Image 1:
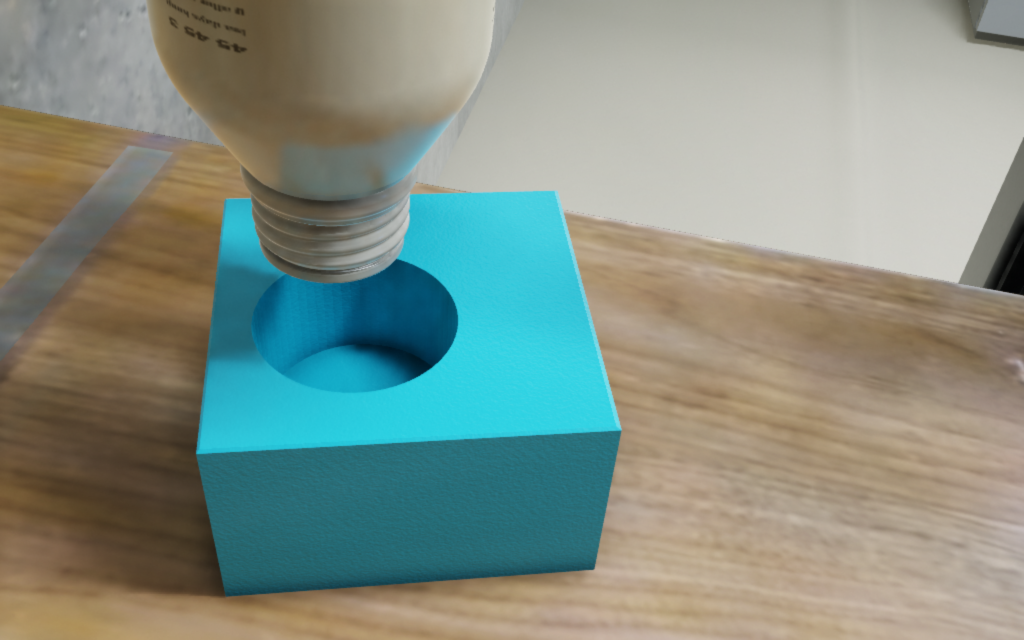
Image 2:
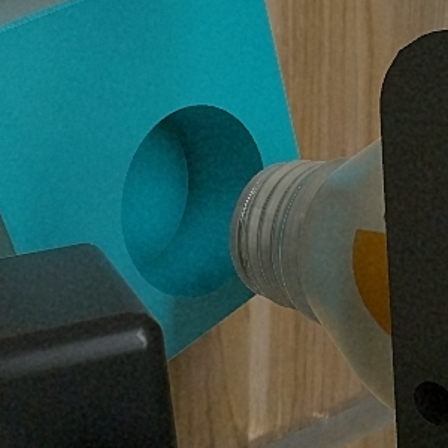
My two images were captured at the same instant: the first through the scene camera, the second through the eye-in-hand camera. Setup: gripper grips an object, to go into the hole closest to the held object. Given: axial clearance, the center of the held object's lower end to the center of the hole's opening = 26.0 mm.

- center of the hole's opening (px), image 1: (356, 318)
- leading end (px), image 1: (332, 240)
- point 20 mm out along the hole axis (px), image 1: (353, 256)
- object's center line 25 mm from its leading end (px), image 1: (329, 147)
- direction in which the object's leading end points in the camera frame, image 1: [-0.08, 0.76, 0.65]
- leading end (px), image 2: (278, 230)
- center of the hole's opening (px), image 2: (199, 202)
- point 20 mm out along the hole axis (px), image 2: (253, 212)
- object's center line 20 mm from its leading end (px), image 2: (341, 242)
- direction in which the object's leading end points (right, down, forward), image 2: [-0.65, -0.14, 0.74]
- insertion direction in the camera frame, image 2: [-0.68, -0.15, 0.72]
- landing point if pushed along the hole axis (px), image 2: (206, 216)
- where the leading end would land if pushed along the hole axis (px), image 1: (337, 322)

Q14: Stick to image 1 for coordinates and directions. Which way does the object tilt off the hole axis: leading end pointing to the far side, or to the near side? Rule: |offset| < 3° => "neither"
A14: neither

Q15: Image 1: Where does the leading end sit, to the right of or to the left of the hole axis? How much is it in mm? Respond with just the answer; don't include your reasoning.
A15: 4.5 mm left

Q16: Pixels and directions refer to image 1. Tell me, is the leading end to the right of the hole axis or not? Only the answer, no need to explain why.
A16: no

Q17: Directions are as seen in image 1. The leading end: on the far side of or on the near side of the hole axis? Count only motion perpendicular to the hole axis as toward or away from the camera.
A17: near side

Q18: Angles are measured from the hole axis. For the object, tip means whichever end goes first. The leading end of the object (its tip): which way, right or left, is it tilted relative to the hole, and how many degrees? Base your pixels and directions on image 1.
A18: Left, 2°

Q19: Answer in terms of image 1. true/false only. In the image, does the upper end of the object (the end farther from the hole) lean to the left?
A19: false
